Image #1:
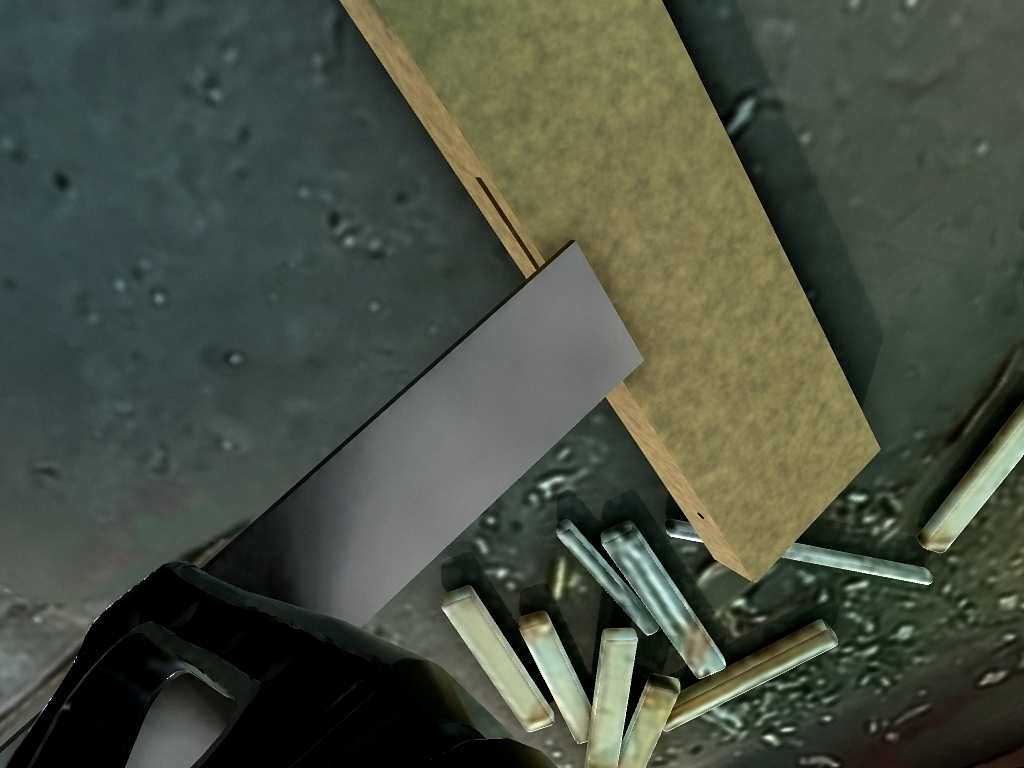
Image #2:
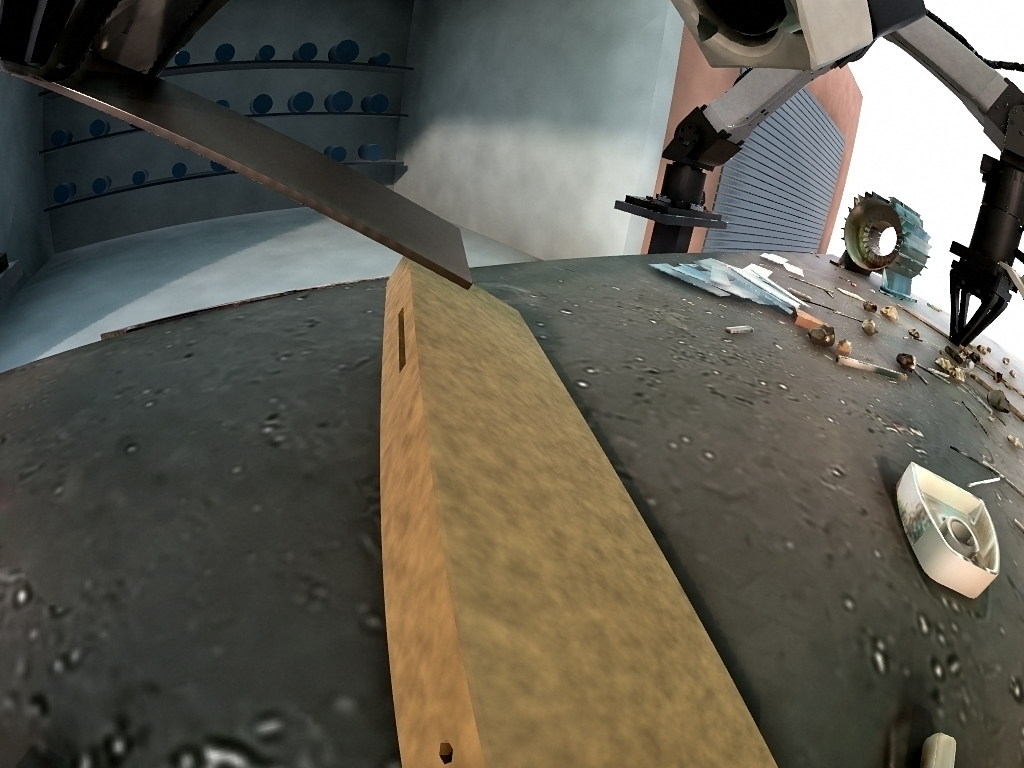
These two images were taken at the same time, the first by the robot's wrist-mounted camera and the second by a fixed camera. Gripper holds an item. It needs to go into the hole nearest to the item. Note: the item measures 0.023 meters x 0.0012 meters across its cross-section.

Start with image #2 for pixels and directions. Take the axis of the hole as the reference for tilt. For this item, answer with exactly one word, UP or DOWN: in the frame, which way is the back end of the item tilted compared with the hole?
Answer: DOWN
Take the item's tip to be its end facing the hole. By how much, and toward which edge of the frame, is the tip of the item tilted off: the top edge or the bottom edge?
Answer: 2° toward the top edge
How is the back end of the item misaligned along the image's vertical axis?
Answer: Tilted down
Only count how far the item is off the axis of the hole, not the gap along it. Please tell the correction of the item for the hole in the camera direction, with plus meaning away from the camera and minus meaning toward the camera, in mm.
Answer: +13.4 mm
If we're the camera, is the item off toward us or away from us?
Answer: toward us
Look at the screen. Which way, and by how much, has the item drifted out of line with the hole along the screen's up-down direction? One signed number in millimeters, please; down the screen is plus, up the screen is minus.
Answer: -16.4 mm
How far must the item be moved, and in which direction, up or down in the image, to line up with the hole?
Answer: 16.4 mm down
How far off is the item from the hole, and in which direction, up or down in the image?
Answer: 16.4 mm up
